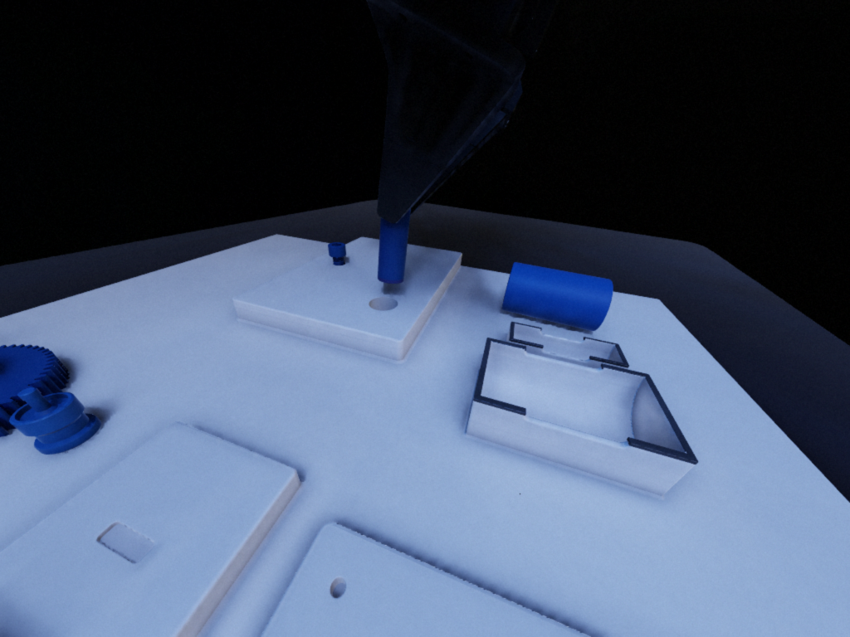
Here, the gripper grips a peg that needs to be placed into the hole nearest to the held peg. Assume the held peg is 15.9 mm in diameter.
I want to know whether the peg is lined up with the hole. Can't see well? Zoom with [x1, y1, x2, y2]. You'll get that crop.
[290, 190, 440, 340]
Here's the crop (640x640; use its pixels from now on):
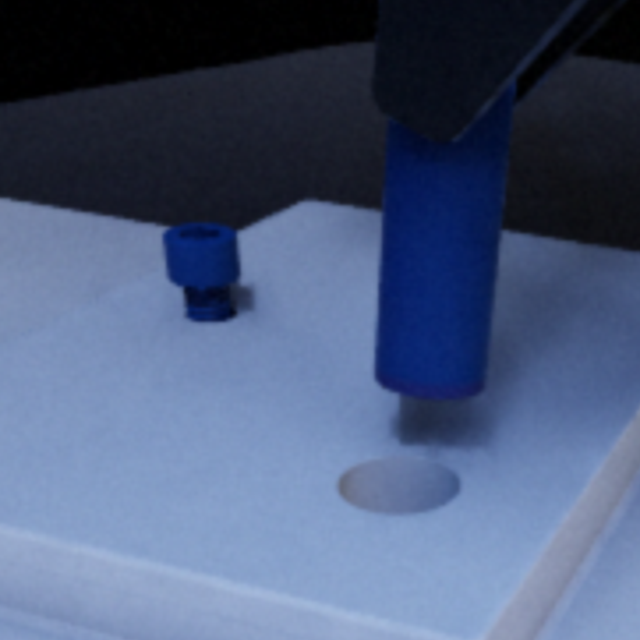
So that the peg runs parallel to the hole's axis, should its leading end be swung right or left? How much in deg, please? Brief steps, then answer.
Leading end at (430, 383)
30 mm back along its center line: (446, 163)
If it were straight, that would be at (428, 167)
The difference has a component of 18.9 px right
At about 7.77 px/mm, that's 18.9 / 7.77 = 2.4 mm
Its top leans asin(2.4 / 30) = 5° that way, so its leading end points left
Answer: right, 5 deg
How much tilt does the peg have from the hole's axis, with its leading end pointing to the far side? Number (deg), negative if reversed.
-7
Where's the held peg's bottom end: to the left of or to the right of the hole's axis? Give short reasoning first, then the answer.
Leading end at (430, 383), hole at (399, 483)
Gap along the axis ≈ 10.7 mm
Pushed straight in, it lands at (430, 450)
Its miss has a component of 31.6 px right
Scale that way ≈ 7.06 px/mm
Offset = 31.6 / 7.06 = 4.5 mm
Answer: right
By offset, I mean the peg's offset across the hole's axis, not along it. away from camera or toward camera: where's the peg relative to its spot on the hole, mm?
away from camera, 9.9 mm
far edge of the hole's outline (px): (399, 455)
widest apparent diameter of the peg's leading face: 113 px
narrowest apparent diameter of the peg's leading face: 33 px
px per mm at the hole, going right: 7.3
